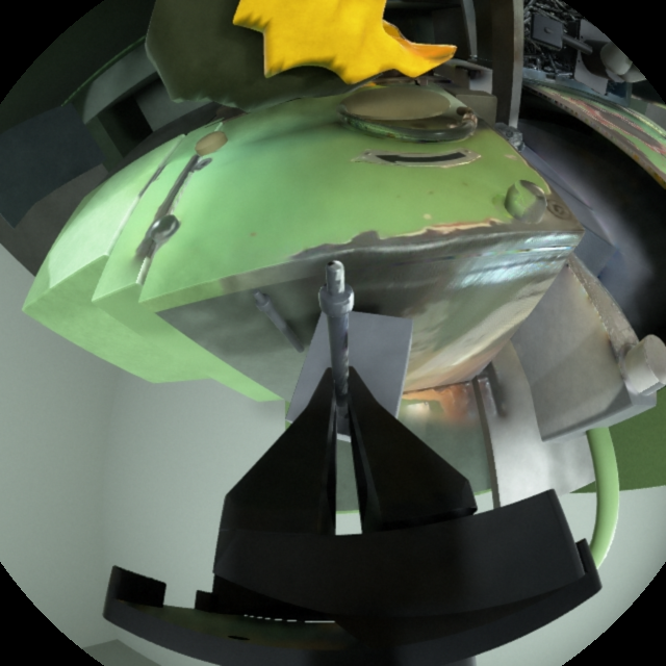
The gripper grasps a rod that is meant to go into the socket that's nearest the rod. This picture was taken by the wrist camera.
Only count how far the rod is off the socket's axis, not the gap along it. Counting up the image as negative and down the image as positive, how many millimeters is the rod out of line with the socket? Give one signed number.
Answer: -2 mm
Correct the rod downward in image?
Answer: Yes
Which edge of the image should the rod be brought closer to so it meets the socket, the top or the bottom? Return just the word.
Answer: bottom
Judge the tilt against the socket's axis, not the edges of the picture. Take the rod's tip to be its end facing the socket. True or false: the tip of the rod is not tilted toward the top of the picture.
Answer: True
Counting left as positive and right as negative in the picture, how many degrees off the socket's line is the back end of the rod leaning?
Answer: -9.2°
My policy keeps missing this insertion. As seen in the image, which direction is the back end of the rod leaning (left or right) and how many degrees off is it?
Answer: Right, 9.2 degrees
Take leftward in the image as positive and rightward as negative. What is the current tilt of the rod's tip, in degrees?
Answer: 9.2°
